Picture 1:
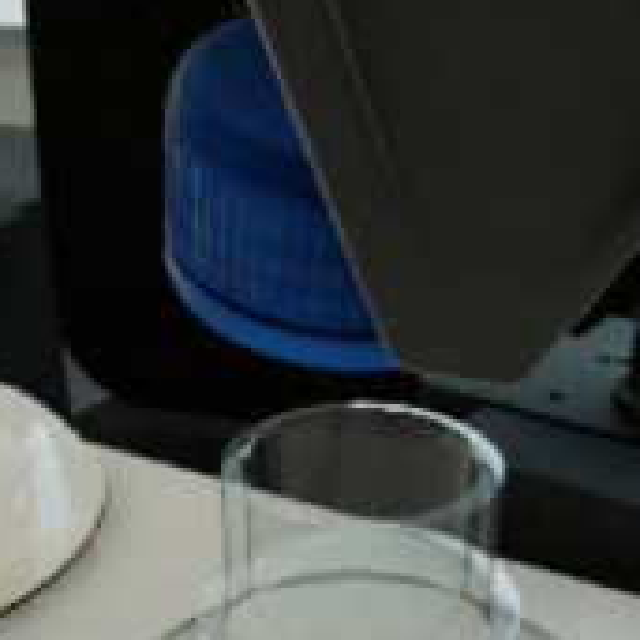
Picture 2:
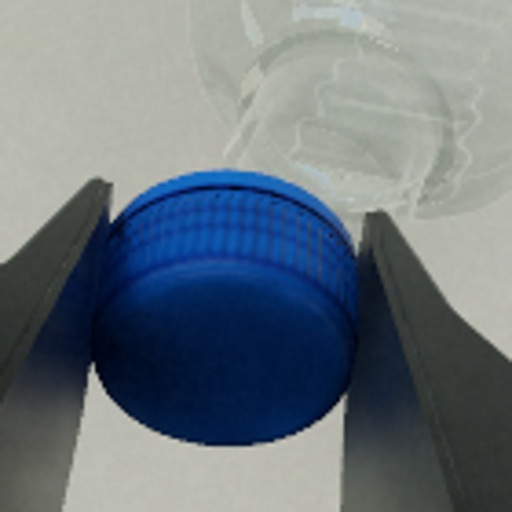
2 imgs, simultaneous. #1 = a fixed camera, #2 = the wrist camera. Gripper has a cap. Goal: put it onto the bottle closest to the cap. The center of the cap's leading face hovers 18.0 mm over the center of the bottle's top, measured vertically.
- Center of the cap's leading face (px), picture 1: (343, 255)
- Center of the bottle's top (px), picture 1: (359, 460)
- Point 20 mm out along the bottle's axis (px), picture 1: (362, 252)
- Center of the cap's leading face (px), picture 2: (228, 270)
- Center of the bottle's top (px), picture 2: (312, 197)
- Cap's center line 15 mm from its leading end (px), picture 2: (223, 357)
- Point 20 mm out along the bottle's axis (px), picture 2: (266, 293)
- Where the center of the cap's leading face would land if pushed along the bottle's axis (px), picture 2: (272, 186)
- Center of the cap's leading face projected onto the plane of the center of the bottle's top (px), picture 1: (342, 434)
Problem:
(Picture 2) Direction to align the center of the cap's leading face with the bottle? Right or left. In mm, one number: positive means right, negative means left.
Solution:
5
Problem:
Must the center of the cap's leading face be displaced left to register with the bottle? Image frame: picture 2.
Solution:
No
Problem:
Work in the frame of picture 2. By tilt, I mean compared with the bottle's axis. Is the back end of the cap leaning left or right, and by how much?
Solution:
Right, 16.1°
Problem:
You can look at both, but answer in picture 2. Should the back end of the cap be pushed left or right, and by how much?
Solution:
Left, 16.1°
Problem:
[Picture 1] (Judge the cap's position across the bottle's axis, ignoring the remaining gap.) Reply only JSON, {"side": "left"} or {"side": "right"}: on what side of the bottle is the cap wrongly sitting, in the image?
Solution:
{"side": "left"}
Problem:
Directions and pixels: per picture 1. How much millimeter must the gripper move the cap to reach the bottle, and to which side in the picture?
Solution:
2 mm to the right
